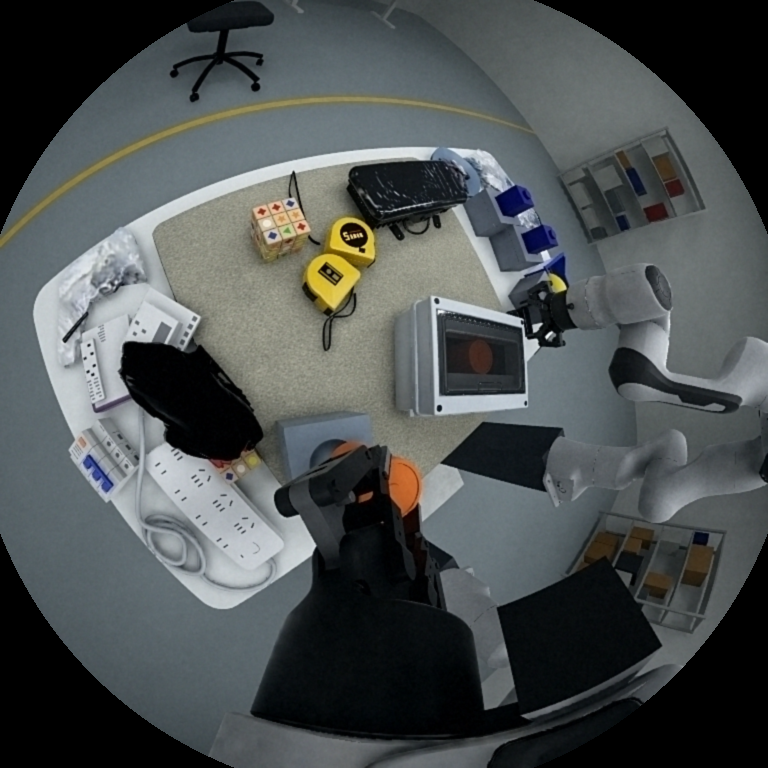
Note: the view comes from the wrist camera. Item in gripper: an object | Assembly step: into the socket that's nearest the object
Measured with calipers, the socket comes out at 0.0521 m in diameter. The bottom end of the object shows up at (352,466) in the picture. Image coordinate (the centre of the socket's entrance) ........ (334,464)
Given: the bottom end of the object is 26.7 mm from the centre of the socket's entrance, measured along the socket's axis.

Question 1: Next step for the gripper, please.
Shift the object 9.3 mm left and 3.4 mm down in the image. Then guide it straight in.
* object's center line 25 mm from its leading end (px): (362,472)
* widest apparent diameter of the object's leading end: 51 px
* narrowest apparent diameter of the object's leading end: 46 px
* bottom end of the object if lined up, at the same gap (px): (343,470)
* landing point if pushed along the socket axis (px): (343,460)
